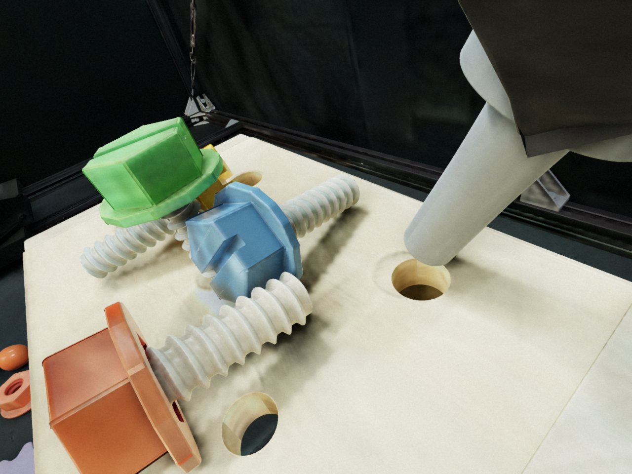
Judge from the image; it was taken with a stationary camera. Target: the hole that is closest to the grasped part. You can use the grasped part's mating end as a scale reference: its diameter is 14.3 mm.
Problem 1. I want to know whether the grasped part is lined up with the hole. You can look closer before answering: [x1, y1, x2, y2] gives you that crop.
[260, 100, 540, 380]
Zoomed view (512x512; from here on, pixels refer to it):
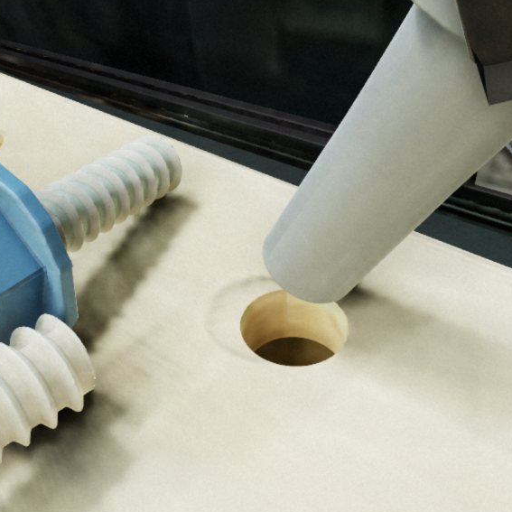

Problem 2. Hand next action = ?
Tilt the grasped part's back end 26° left and 11° away from the camera, pivoting on its leading end. Shift the grasped part 2.1 mm left and 5.9 mm towards the camera. Then slide it straight in.

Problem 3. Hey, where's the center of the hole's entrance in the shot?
(292, 324)

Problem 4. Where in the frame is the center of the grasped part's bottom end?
(306, 263)

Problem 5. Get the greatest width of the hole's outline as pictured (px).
108 px

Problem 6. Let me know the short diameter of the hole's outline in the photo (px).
77 px

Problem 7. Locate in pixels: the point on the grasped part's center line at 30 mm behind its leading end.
(432, 112)

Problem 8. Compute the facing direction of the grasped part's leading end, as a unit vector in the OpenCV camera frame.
[-0.19, 0.56, 0.81]

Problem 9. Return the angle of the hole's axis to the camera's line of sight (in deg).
42°

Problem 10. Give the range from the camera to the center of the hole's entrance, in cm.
9.6 cm

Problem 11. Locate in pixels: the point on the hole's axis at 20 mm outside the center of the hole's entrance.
(289, 220)

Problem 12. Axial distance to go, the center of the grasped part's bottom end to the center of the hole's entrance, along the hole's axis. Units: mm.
7.0 mm

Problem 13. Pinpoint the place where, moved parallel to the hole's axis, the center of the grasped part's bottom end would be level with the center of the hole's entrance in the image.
(306, 296)

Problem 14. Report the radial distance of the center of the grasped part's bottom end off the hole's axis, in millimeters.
6.3 mm
